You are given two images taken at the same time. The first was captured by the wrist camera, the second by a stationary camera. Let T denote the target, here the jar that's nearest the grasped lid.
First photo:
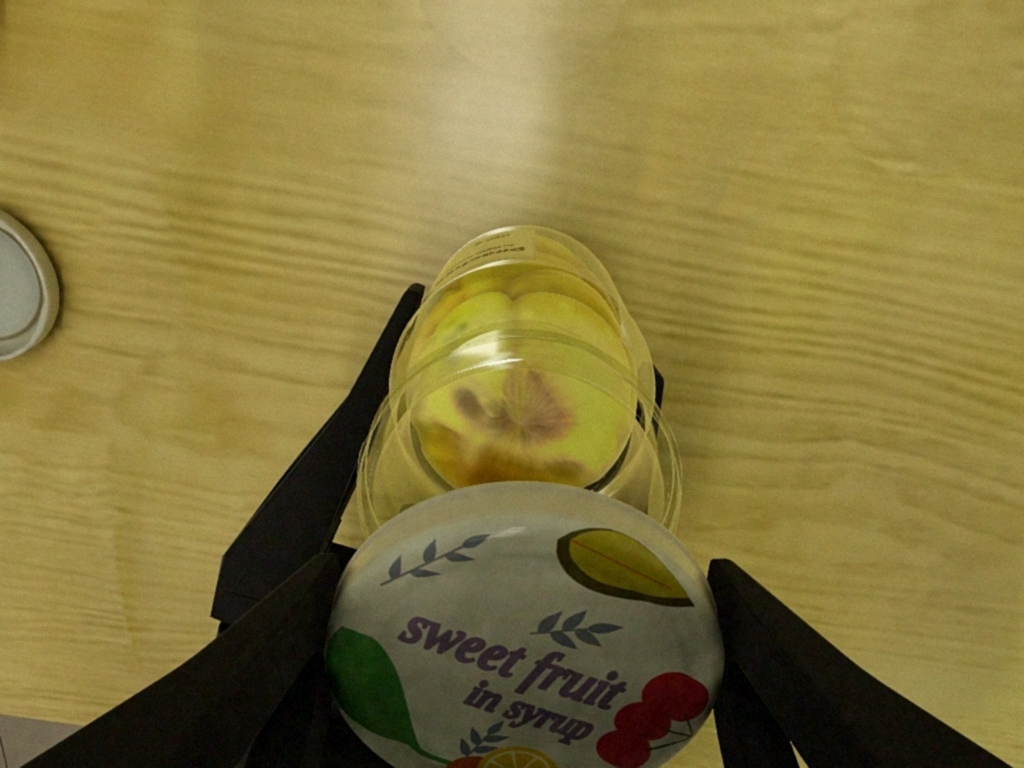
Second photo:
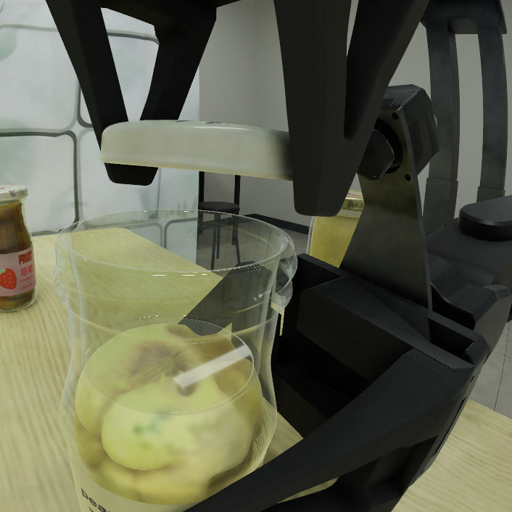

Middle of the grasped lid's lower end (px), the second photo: x=217, y=171
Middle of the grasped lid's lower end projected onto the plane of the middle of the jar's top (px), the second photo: x=216, y=220
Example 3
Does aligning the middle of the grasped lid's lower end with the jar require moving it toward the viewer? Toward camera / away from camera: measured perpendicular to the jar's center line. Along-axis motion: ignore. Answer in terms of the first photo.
Yes
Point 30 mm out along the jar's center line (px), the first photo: x=514, y=635
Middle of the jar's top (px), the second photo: x=175, y=230
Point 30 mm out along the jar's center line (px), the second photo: x=176, y=95
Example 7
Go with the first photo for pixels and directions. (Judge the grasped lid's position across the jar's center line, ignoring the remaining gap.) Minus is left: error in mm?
1 mm
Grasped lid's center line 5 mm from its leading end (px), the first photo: x=522, y=663
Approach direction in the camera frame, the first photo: [0.02, -0.36, 0.93]
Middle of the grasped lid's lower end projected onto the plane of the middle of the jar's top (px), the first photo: x=523, y=586
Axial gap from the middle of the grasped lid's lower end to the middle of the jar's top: 0.013 m
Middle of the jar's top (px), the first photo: x=517, y=509
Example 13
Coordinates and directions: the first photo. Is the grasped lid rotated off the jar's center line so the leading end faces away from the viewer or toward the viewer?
Toward
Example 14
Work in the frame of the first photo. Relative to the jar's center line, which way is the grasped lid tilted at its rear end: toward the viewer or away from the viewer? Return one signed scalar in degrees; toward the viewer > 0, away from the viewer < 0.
-5
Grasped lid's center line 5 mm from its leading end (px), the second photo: x=219, y=151
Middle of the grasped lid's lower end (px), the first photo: x=523, y=637
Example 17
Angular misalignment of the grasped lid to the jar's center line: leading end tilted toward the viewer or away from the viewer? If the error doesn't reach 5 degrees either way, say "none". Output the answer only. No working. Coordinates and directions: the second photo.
none
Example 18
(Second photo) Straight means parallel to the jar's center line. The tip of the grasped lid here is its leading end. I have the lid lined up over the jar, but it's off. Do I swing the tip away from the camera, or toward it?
Away from the camera.
